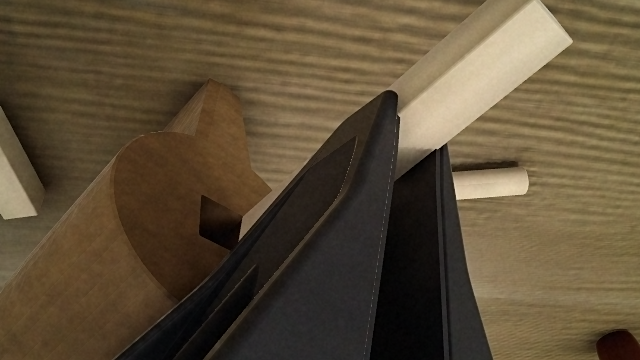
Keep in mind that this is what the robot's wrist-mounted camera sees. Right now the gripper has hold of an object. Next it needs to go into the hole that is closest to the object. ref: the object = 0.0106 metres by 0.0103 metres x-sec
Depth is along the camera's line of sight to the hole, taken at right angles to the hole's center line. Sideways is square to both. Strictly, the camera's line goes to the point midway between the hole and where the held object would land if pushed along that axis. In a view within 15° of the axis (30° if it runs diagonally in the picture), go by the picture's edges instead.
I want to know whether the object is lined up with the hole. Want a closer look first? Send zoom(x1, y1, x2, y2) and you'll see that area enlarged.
zoom(120, 120, 360, 360)
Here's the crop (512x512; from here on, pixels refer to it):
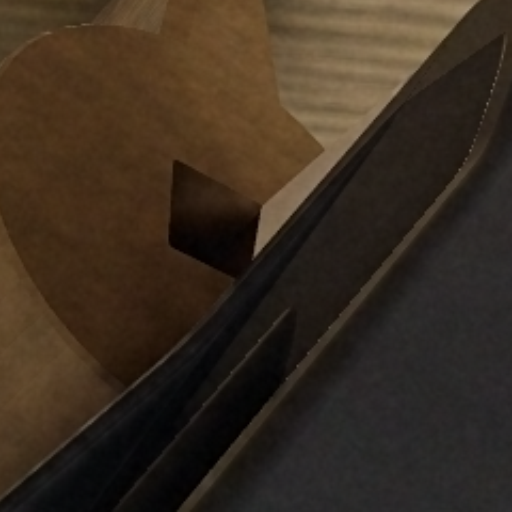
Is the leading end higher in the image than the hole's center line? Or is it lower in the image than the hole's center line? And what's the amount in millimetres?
8.1 mm lower
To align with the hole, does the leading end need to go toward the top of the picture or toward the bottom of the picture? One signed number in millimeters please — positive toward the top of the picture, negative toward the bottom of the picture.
8.1
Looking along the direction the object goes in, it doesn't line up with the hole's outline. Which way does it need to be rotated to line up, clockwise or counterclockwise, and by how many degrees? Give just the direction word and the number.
counterclockwise 8
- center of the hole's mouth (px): (219, 225)
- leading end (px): (296, 270)
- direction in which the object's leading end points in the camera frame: [-0.68, 0.58, 0.43]
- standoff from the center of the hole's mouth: 5.5 mm
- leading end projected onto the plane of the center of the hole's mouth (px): (260, 301)
